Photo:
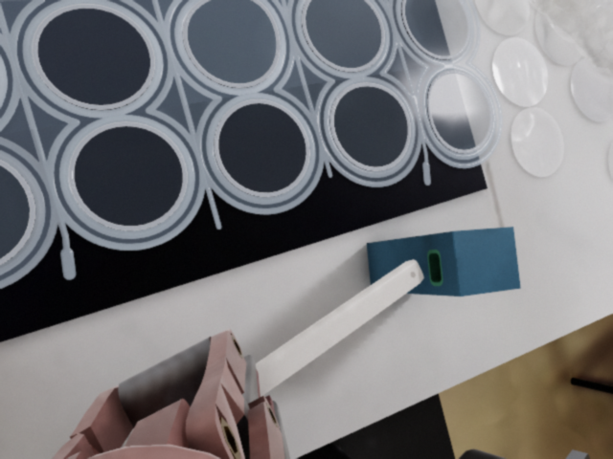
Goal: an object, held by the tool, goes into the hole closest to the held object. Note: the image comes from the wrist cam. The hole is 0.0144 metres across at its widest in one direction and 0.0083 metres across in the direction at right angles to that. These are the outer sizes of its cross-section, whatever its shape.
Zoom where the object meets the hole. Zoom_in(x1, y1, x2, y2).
zoom_in(330, 220, 450, 340)
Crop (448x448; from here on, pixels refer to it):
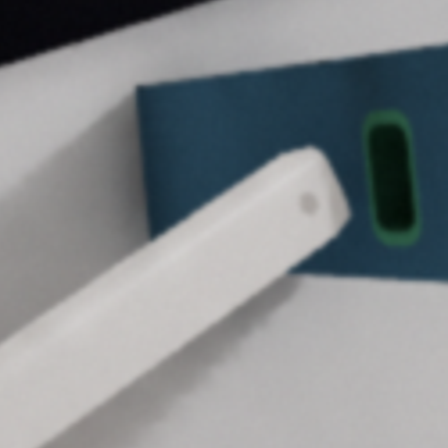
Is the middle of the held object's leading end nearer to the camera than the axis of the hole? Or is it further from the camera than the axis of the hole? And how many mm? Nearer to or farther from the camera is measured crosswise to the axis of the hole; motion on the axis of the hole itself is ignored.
0 mm
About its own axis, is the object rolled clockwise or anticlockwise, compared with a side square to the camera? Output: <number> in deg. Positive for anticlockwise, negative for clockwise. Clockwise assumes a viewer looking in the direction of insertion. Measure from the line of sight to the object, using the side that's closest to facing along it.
-19
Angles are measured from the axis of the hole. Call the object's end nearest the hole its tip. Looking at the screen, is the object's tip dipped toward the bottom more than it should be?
No
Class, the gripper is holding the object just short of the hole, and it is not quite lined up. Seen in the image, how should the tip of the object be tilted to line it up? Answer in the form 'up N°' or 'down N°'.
down 22°
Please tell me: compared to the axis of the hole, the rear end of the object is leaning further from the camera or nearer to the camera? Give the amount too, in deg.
Nearer, 8°
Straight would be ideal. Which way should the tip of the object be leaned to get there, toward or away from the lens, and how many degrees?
Toward the lens, 8°
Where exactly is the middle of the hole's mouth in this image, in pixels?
[391, 177]
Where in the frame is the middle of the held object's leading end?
[328, 181]
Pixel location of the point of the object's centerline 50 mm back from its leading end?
[48, 375]
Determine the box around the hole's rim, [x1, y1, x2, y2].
[368, 122, 415, 232]
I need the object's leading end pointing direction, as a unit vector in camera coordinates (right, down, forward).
[0.76, -0.41, 0.50]
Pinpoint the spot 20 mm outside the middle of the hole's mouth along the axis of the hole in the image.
[260, 191]
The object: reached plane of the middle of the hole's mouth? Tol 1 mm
No
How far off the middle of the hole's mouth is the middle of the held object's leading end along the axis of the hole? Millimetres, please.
10 mm
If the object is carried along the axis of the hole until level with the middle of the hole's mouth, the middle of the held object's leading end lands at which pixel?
[389, 174]
